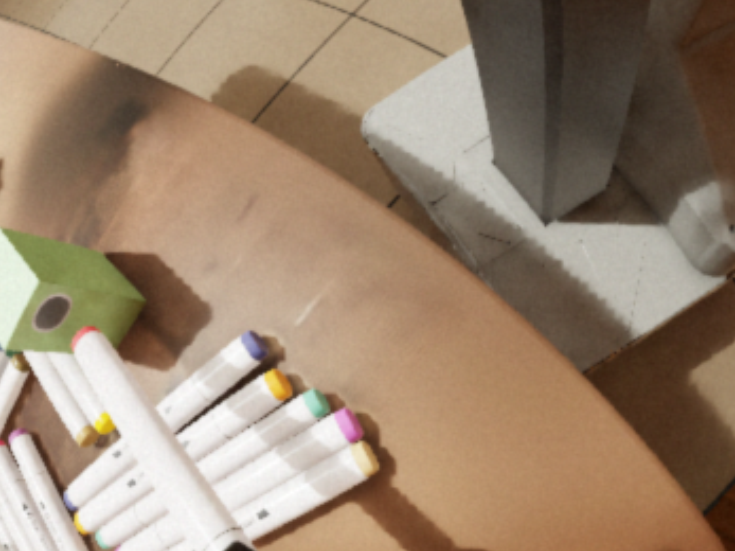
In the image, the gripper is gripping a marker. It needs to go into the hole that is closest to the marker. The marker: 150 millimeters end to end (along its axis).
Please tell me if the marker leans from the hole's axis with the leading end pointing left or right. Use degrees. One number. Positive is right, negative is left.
4

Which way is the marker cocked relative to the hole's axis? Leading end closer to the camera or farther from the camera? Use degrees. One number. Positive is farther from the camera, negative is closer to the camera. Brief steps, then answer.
Leading end at (85, 339)
50 mm back along its center line: (132, 412)
If it were straight, that would be at (147, 417)
The difference has a component of 11.3 px closer to the camera
At about 1.24 px/mm, that's 11.3 / 1.24 = 9.1 mm
Its rear end leans asin(9.1 / 50) = 10° that way, so its leading end points farther from the camera
Answer: 10

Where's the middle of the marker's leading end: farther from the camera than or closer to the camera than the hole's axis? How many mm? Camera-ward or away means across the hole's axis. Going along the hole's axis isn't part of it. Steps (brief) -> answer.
Leading end at (85, 339), hole at (52, 313)
Gap along the axis ≈ 30.7 mm
Pushed straight in, it lands at (54, 299)
Its miss has a component of 9.0 px closer to the camera
Scale that way ≈ 1.42 px/mm
Offset = 9.0 / 1.42 = 6.3 mm
Answer: Closer, 6.3 mm
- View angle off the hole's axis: 47°
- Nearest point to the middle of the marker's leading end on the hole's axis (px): (82, 352)
